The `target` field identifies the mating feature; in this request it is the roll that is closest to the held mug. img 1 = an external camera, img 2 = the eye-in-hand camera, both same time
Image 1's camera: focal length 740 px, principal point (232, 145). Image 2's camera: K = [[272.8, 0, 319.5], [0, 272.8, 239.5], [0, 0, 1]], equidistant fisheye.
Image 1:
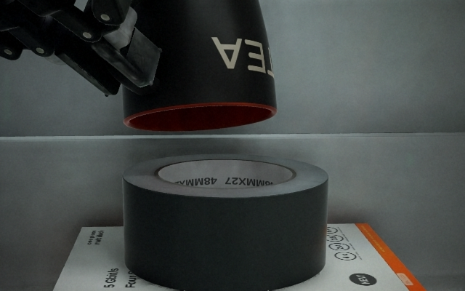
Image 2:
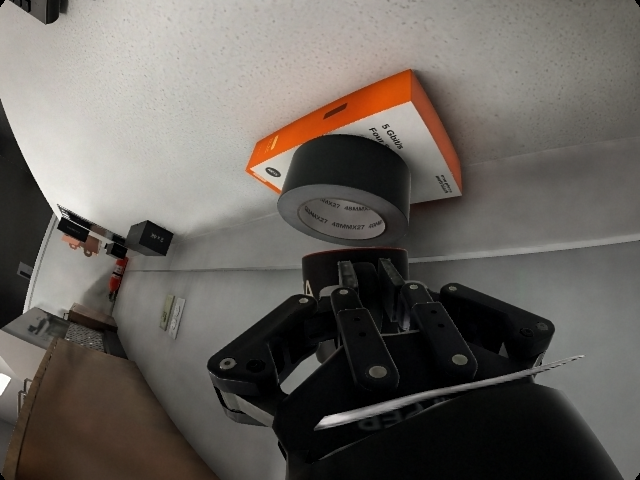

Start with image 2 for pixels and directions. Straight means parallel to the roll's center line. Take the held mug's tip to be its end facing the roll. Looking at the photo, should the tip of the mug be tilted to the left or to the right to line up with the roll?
To the right.
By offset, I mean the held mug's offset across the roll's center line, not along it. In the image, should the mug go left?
Yes
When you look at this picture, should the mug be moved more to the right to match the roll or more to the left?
left
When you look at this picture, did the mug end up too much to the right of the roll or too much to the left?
right
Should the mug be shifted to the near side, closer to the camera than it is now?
No
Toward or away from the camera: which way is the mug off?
Toward the camera
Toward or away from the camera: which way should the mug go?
Away from the camera
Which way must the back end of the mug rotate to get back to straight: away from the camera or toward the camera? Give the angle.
Toward the camera, 11.4°
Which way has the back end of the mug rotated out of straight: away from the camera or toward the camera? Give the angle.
Away from the camera, 11.4°
